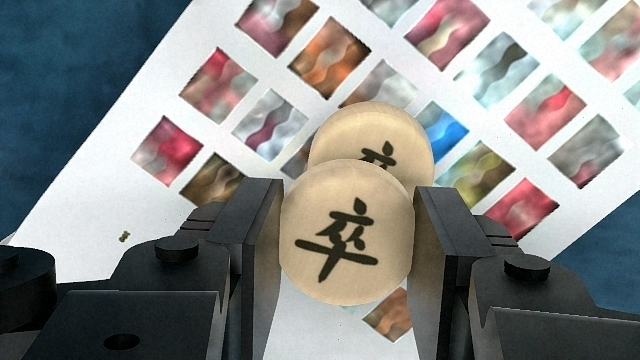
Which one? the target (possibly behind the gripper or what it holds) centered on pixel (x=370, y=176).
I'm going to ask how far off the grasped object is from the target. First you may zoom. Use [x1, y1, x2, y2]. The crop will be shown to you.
[200, 70, 490, 360]
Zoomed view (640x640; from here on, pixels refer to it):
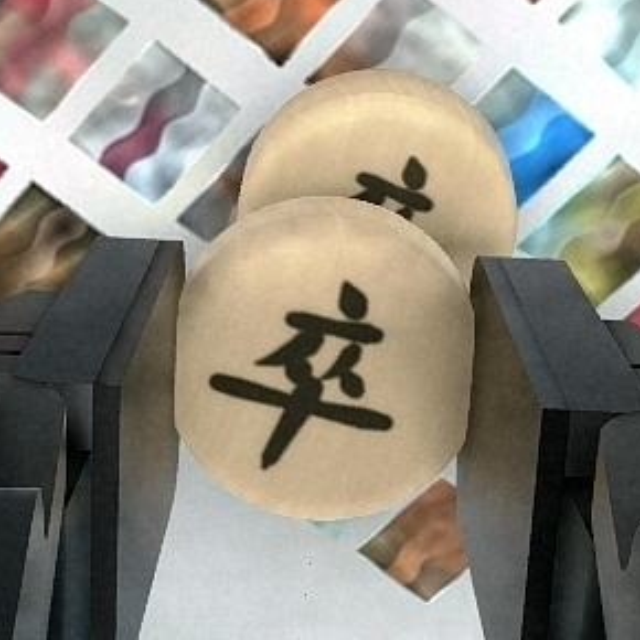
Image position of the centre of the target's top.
(376, 234)
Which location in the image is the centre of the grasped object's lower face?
(323, 337)
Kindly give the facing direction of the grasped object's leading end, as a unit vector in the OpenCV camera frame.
[0.04, -0.28, 0.96]
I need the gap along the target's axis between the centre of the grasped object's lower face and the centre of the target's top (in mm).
11 mm
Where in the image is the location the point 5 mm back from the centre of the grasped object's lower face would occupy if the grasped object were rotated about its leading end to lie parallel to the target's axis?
(321, 367)
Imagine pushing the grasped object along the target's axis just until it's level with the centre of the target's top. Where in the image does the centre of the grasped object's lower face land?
(327, 275)
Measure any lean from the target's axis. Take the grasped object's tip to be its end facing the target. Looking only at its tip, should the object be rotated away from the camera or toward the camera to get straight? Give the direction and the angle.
Toward the camera, 10°
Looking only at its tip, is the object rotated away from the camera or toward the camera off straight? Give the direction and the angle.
Away from the camera, 10°
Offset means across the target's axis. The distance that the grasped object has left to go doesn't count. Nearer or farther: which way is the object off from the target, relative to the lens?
Farther
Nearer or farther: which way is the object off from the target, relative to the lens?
Farther
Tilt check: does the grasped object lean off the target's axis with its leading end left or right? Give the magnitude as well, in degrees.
left, 1°
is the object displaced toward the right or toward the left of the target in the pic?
toward the left
